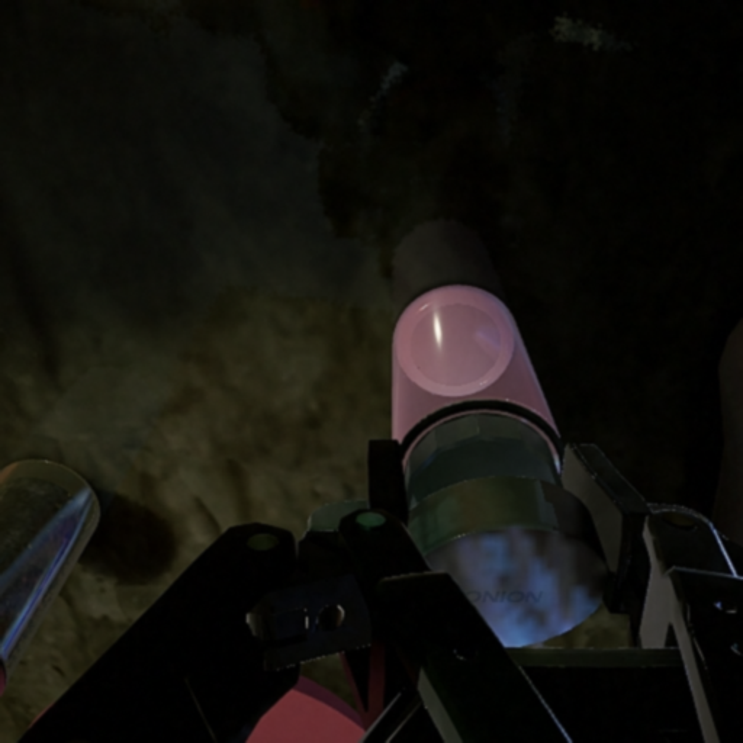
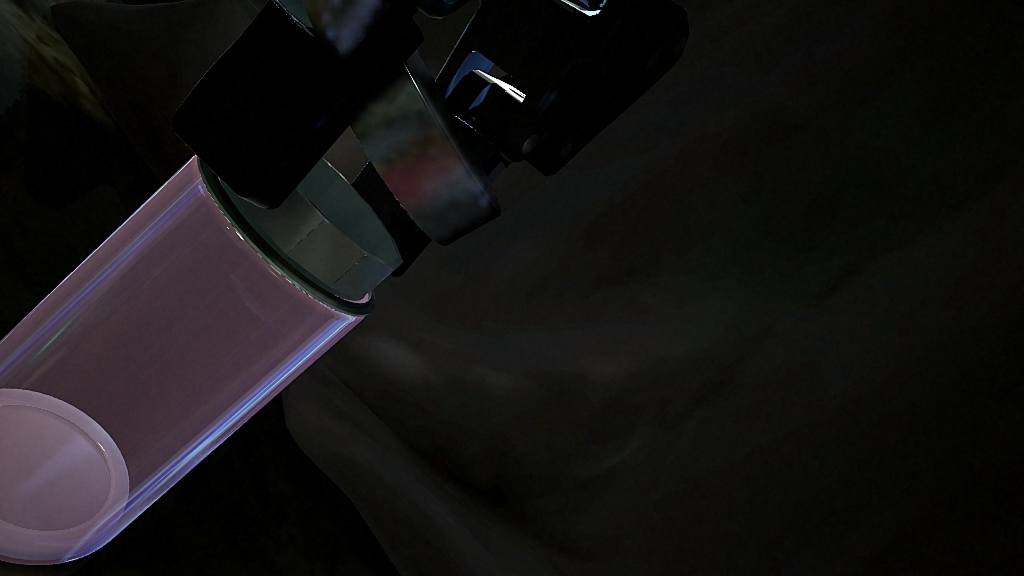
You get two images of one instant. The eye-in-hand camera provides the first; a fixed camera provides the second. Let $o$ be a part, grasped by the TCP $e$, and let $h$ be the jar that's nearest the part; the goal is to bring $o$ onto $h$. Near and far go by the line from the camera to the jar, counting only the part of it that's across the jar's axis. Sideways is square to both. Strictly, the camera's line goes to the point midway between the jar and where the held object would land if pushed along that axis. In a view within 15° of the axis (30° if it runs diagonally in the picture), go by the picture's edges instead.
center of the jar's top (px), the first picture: (484,502)
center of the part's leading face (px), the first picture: (492,543)
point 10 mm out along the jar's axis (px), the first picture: (489,530)
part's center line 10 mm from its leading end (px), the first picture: (499,583)
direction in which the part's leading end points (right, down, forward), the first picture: [-0.02, -0.63, 0.78]
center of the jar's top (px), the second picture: (334,194)
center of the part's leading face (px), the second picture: (388,146)
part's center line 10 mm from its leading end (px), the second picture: (433,119)
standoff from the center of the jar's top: 14.0 mm
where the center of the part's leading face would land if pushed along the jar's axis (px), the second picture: (335,195)
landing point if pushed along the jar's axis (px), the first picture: (484,502)

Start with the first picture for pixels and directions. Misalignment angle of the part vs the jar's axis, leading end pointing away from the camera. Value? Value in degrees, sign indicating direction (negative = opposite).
-12

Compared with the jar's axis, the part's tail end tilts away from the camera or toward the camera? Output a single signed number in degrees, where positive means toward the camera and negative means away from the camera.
-12

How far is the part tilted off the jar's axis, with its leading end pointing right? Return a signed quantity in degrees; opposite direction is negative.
0

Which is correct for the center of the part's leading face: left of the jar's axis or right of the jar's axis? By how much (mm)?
0.0 mm

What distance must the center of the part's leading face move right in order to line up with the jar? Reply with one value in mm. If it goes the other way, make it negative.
0.0
